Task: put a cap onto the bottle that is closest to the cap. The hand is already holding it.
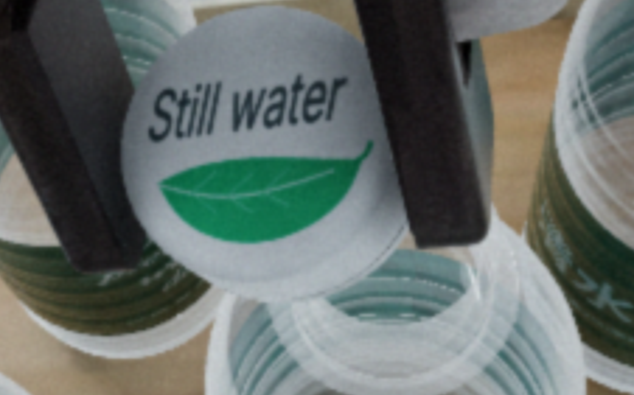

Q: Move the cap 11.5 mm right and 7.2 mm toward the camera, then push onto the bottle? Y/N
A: No. Swing the cap's tail end 11.0° right and 9.9° away from the camera, pivoting on its bottom. Then make that move, and slide it straight on.
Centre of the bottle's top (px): (391, 239)
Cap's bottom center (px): (286, 168)
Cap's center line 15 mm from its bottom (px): (253, 142)
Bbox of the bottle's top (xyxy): [283, 142, 502, 340]
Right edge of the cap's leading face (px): (427, 149)
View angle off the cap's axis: 17.8°
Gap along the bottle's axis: 8.2 mm
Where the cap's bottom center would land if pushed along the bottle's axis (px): (290, 193)
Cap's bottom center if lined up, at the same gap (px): (391, 216)
